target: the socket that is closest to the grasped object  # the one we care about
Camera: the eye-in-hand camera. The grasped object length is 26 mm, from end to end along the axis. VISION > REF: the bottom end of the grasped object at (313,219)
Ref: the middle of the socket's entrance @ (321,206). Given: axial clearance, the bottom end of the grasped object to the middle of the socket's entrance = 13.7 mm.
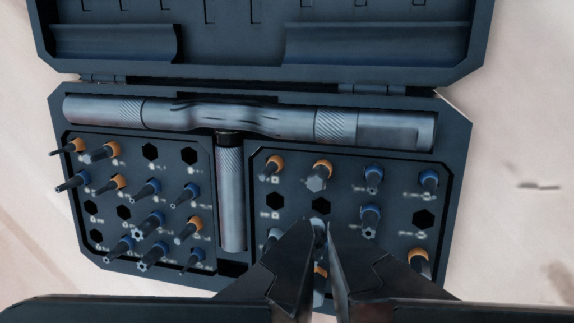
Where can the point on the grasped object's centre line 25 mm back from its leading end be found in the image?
(318,244)
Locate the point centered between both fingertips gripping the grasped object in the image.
(316,241)
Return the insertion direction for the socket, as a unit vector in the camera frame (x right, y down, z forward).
[0.27, -0.32, 0.91]
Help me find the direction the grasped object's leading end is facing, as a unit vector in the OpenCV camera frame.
[0.01, -0.11, 0.99]
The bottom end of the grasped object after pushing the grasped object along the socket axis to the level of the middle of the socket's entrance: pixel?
(320,201)
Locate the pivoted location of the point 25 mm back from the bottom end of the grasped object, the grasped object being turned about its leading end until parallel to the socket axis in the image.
(294,262)
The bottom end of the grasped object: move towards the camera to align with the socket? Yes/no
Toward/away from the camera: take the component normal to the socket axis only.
no
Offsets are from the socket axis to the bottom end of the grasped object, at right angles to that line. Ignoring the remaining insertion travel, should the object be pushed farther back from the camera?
Yes.
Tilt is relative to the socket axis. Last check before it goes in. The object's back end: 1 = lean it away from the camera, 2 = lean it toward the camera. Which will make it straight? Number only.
1
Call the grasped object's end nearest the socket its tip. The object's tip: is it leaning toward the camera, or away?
away
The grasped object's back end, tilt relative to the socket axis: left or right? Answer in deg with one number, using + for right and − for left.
9
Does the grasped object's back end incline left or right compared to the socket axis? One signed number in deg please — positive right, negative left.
9
